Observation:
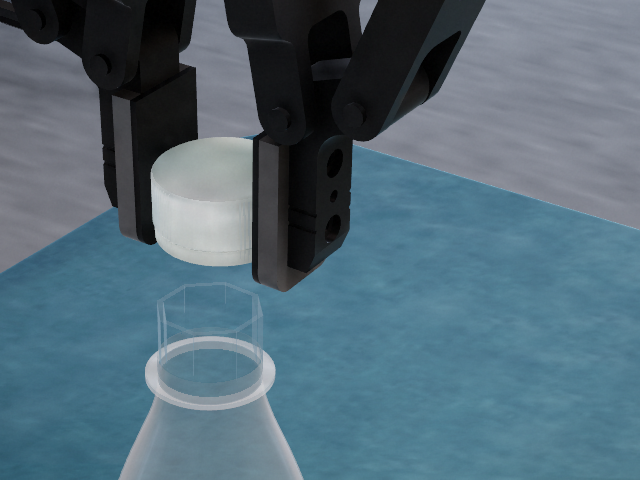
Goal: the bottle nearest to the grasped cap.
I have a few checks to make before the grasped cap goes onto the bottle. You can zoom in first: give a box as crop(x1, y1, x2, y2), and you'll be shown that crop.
crop(100, 100, 460, 460)
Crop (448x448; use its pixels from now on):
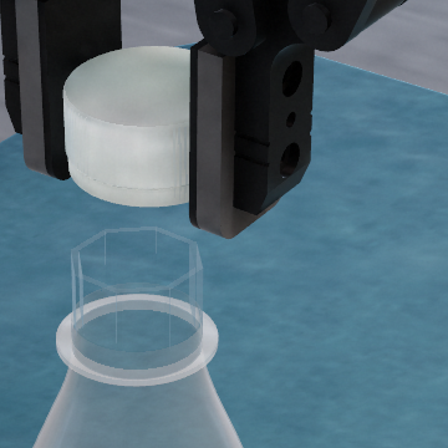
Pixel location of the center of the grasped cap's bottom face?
(153, 164)
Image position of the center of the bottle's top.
(136, 259)
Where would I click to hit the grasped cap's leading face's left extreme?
(68, 166)
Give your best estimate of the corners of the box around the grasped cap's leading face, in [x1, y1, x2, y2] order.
[68, 124, 237, 207]
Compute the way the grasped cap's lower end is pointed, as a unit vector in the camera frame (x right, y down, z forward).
[0.00, 0.86, 0.50]
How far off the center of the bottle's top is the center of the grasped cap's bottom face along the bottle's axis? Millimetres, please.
24.0 mm
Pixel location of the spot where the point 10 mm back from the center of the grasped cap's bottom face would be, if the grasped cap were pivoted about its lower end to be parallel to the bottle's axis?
(152, 115)
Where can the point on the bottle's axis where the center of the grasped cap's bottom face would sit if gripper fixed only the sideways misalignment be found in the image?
(135, 146)
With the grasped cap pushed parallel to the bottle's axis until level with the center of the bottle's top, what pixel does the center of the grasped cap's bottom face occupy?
(153, 278)
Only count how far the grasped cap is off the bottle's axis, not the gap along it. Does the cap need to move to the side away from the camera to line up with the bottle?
Yes
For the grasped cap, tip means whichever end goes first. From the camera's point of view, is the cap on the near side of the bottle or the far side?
The near side.
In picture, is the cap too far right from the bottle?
Yes
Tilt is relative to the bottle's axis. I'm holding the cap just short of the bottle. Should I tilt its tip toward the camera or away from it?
Toward the camera.
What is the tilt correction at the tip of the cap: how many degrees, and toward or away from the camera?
2° toward the camera
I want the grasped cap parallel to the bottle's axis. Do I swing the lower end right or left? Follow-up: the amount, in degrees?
1° left
